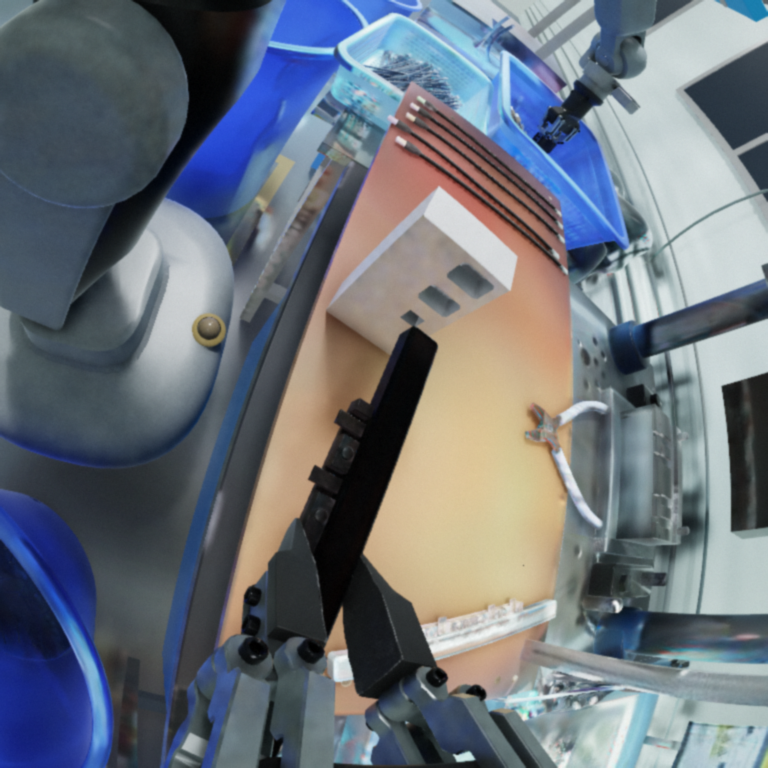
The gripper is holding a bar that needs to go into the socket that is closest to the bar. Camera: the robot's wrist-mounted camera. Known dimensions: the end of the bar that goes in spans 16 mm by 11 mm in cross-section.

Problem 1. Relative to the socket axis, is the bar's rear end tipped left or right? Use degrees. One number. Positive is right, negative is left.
0
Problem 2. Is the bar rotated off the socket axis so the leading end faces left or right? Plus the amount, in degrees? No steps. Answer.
0 degrees
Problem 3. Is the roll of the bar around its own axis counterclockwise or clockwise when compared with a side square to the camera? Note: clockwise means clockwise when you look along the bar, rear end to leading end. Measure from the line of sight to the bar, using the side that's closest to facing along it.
clockwise
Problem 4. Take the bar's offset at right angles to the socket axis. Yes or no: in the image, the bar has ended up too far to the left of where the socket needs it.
Yes
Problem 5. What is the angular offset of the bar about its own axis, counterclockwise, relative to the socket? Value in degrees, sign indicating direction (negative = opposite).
-1
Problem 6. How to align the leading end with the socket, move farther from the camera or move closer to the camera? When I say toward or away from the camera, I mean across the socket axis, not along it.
farther
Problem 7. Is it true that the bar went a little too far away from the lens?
No
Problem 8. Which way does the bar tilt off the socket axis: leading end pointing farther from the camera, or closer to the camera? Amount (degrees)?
farther, 1 degree
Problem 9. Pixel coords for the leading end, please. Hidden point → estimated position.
(420, 337)
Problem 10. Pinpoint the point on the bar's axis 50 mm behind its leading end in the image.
(381, 435)
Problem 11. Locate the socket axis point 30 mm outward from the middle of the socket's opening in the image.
(421, 348)
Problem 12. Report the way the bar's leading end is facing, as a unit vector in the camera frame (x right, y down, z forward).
[0.34, -0.81, 0.48]
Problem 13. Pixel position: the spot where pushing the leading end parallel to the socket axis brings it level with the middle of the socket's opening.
(436, 295)
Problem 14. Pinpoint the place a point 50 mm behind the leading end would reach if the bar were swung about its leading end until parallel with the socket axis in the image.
(381, 436)
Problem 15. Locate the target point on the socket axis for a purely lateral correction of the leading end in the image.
(422, 343)
